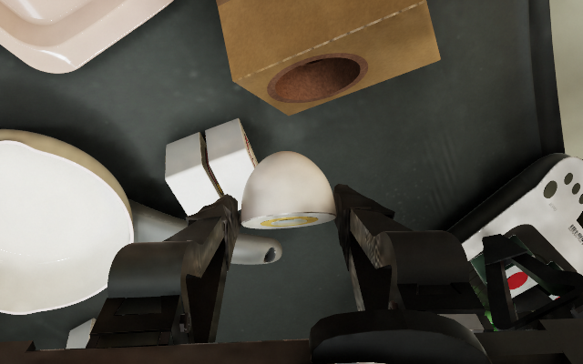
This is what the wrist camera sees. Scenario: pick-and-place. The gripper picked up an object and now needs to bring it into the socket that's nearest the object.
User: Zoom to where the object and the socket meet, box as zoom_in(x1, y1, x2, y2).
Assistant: zoom_in(150, 0, 450, 300)
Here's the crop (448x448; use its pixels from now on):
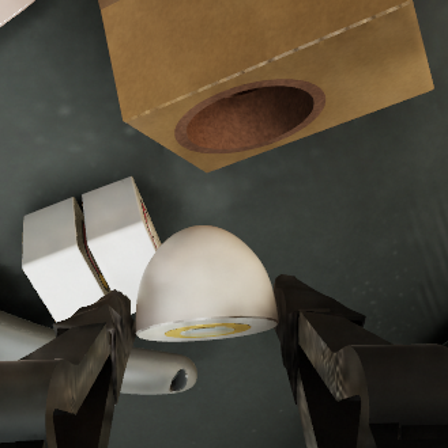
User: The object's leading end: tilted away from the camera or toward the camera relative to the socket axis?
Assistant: Away
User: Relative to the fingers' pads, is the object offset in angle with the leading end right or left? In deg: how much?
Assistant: Left, 3°
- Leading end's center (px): [199, 228]
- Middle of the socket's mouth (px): [250, 120]
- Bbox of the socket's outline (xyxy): [186, 85, 314, 148]
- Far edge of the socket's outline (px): [252, 145]
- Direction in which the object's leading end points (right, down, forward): [-0.08, -0.97, 0.23]
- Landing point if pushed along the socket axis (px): [178, 134]
